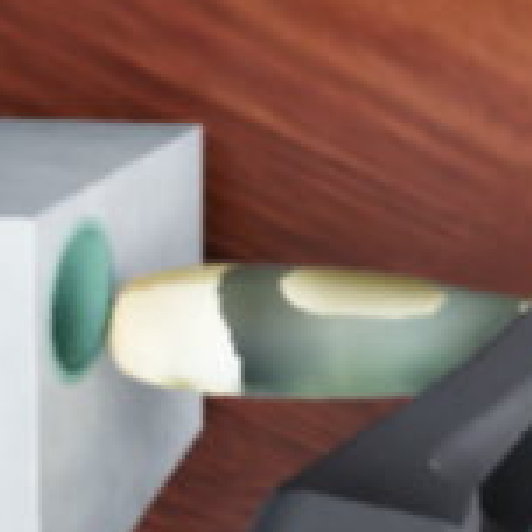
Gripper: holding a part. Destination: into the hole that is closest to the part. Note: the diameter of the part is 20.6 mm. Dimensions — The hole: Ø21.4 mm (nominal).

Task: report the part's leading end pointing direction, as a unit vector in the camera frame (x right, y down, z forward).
[-1.00, -0.02, 0.04]

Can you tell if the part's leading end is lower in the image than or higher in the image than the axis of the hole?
lower

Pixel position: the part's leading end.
[117, 324]

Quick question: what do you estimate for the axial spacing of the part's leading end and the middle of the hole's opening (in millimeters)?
1 mm

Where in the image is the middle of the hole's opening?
[82, 299]

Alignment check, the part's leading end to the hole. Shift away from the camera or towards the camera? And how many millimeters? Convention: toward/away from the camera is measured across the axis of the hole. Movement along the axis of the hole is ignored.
towards, 13 mm

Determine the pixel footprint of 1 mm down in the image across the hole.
6.9

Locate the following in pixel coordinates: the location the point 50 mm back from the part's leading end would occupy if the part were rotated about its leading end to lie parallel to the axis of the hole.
[429, 337]

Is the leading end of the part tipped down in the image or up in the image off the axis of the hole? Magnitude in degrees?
0°

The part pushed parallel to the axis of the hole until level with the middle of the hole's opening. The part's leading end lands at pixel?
[110, 324]

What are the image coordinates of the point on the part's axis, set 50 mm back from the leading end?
[429, 334]

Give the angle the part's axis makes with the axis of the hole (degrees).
1°
